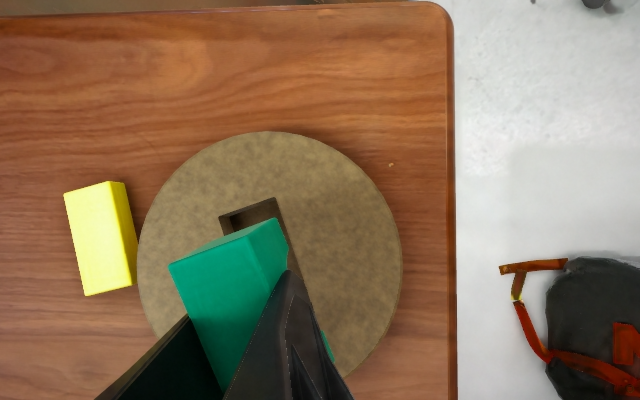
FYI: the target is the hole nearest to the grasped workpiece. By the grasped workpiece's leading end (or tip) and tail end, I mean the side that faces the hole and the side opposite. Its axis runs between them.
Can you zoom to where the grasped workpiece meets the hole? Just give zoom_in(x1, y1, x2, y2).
zoom_in(110, 60, 450, 400)
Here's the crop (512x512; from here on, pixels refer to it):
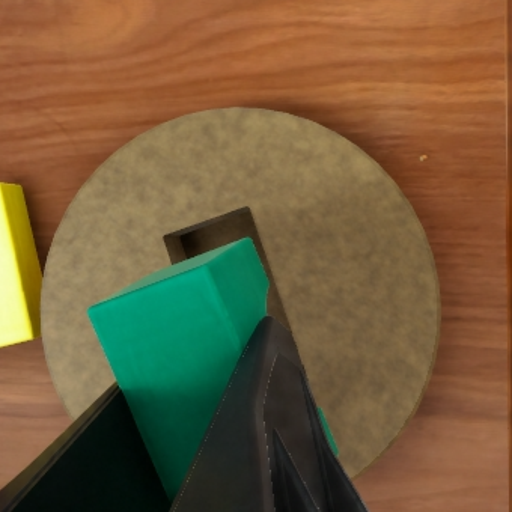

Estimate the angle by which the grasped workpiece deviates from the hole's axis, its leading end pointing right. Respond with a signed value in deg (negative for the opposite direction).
6.2

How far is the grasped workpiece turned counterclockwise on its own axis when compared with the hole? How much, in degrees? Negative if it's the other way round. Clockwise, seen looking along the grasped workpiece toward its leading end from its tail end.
1.4

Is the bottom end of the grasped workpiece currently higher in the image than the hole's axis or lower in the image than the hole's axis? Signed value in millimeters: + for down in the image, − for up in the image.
7.8

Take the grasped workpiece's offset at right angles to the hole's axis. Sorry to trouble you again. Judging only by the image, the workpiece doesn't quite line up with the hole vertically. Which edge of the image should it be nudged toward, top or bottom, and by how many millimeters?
Top, 7.8 mm

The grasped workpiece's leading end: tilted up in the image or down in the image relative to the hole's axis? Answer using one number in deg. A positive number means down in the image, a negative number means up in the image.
-10.9

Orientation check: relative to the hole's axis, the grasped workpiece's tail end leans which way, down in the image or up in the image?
Down
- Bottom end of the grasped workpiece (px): (245, 362)
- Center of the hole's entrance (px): (234, 308)
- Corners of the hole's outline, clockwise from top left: (162, 235), (249, 205), (309, 384), (220, 413)
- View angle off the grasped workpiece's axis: 29.8°
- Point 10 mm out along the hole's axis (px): (227, 313)
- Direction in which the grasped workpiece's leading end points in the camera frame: [0.18, -0.15, 0.97]

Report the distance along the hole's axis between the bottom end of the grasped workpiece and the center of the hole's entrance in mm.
Hard to tell when looking along the axis: probably 36 to 55 mm. A look from the side would help.
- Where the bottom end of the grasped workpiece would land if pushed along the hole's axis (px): (270, 333)
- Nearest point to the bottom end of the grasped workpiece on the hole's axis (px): (199, 330)
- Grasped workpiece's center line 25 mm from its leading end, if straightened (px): (221, 390)
